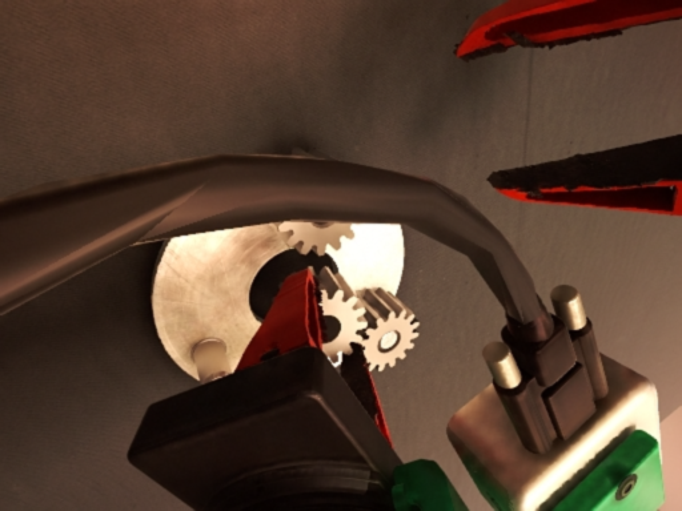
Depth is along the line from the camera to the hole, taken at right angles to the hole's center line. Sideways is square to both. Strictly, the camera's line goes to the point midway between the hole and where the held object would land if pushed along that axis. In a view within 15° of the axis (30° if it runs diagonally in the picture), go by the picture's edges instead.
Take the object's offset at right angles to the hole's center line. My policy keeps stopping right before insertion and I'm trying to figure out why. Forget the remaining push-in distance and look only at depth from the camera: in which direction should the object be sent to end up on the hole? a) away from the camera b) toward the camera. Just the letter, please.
b

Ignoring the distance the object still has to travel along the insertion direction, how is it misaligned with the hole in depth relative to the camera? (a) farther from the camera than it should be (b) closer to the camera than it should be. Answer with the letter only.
a

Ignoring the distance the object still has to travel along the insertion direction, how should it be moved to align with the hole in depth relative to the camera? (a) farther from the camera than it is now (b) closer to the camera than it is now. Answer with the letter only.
b

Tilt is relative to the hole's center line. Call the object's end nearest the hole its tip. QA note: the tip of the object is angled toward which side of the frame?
Right

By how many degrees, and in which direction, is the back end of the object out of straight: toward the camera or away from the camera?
9°, toward the camera

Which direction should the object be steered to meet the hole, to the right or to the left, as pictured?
It should be steered to the left.
